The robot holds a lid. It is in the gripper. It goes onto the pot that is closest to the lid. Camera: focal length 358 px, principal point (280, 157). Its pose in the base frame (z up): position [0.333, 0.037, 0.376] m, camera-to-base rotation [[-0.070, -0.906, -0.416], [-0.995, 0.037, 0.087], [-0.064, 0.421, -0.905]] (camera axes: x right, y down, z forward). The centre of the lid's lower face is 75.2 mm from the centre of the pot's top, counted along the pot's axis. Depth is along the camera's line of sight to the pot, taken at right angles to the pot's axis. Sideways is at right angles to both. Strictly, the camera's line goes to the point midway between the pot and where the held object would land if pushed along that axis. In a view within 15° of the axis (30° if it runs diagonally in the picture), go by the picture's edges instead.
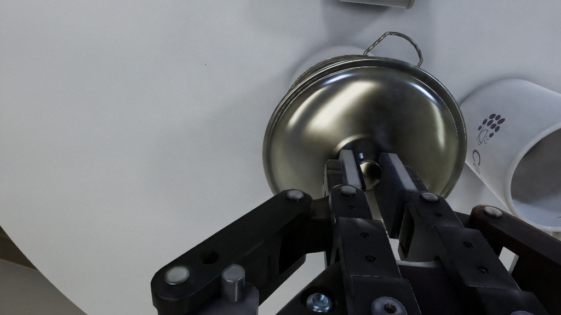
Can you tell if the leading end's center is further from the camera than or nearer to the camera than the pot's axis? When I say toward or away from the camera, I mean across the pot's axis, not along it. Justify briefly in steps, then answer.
Leading end at (361, 158), pot at (347, 125)
Gap along the axis ≈ 75.2 mm
Pushed straight on, it lands at (345, 111)
Its miss has a component of 14.0 px nearer to the camera
Scale that way ≈ 1.38 px/mm
Offset = 14.0 / 1.38 = 10.1 mm
So: nearer
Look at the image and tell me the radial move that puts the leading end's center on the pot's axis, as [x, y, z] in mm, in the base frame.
[-10.2, -1.3, 0.0]
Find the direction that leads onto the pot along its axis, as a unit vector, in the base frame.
[0.00, 0.00, -1.00]
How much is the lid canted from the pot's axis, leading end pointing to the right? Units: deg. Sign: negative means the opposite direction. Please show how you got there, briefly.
Leading end at (361, 158)
10 mm back along its center line: (364, 167)
If it were straight, that would be at (364, 167)
The difference has a component of 0.2 px to the left
At about 2.22 px/mm, that's 0.2 / 2.22 = 0.1 mm
Its tail end leans asin(0.1 / 10) = 1° that way, so its leading end points to the right
So: 1
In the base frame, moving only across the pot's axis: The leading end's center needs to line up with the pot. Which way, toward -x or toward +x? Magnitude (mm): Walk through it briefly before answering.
Move to the right ≈ -1.7 mm, along [0.29, -0.96, 0.00]
Move further from the camera ≈ 10.1 mm, along [-0.96, -0.29, 0.00]
x: -1.7 × 0.29 + 10.1 × -0.96 = -10.2 mm
So: 10.2 mm -x
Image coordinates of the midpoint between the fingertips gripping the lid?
(363, 170)
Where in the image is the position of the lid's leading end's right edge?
(465, 127)
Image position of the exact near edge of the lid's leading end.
(331, 63)
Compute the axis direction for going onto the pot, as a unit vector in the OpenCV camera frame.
[0.06, -0.42, 0.90]
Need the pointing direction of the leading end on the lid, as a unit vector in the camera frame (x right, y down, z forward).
[0.07, -0.43, 0.90]
